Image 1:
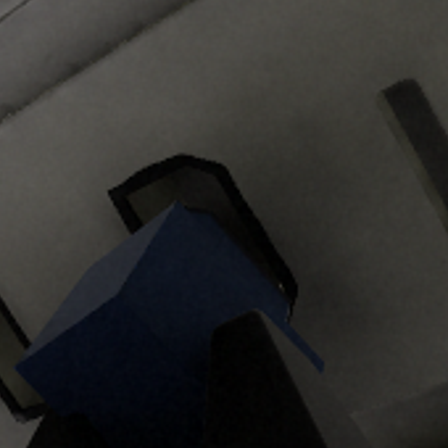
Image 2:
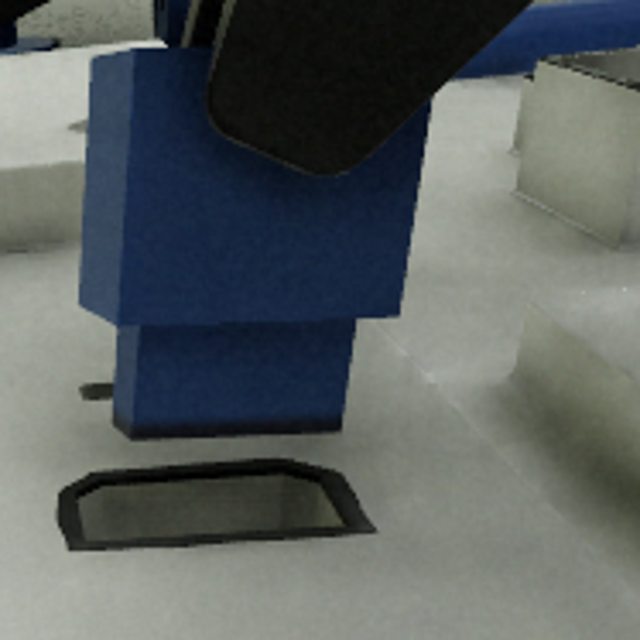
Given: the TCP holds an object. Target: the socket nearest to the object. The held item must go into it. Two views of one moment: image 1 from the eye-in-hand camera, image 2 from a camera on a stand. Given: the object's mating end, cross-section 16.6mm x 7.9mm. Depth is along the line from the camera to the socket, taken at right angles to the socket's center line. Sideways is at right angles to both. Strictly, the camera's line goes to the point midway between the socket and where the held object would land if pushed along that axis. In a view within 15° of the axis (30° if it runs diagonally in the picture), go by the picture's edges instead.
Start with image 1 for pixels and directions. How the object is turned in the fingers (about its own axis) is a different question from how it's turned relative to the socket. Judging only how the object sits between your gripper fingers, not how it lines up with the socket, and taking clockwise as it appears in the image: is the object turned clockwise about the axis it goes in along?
No
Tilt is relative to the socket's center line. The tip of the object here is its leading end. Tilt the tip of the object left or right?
Right
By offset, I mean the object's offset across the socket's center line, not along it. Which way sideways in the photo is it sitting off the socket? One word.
right
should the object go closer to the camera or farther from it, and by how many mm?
farther from the camera, 2 mm
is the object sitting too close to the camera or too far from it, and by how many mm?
too close to the camera, 2 mm
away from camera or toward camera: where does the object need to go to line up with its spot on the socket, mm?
away from camera, 2 mm
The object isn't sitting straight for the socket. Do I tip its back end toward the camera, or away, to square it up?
Away
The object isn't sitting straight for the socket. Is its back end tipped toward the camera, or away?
Toward
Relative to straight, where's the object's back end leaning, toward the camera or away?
It's leaning toward the camera.
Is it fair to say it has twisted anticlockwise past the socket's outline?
Yes
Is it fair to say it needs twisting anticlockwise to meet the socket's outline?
No
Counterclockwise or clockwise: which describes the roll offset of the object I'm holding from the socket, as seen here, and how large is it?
Counterclockwise, 9°.
